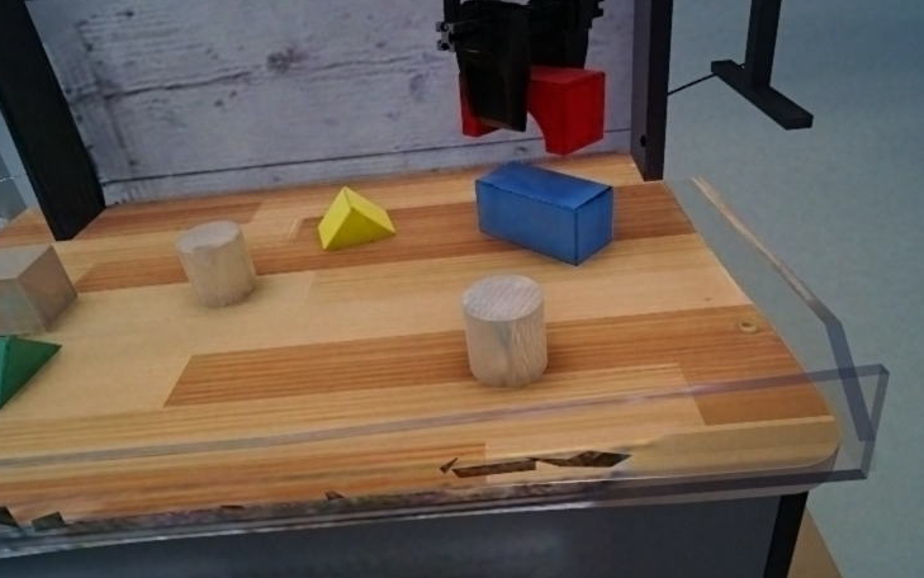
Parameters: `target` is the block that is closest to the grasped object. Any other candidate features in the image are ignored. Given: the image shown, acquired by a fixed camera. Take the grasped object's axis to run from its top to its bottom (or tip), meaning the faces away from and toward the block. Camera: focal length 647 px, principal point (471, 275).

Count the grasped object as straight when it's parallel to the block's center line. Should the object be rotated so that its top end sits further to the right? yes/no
no
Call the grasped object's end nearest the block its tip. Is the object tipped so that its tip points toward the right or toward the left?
Its tip points toward the left.
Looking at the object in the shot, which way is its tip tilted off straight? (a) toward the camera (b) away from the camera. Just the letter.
a
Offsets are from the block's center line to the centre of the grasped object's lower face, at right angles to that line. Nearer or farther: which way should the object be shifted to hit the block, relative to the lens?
Nearer
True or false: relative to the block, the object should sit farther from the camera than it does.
False
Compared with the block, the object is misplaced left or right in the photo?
Left
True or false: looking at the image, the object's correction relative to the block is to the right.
True
